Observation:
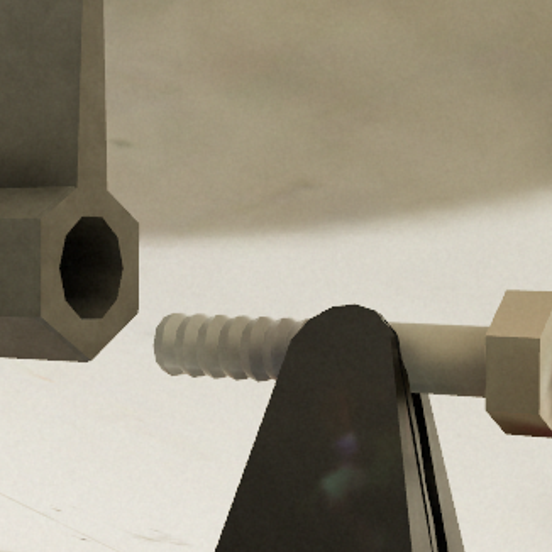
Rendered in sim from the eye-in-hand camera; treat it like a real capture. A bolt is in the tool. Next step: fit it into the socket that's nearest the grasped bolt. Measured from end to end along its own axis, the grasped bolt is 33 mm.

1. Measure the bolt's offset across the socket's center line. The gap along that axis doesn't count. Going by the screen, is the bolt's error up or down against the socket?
The error is down on the screen.

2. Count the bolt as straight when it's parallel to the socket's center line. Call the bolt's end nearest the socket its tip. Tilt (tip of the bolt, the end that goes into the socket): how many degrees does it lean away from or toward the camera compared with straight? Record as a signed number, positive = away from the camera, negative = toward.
-3.7°

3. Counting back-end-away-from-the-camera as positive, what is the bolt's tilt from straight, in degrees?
3.7 degrees

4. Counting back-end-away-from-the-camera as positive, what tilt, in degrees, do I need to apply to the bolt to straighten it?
-3.7 degrees
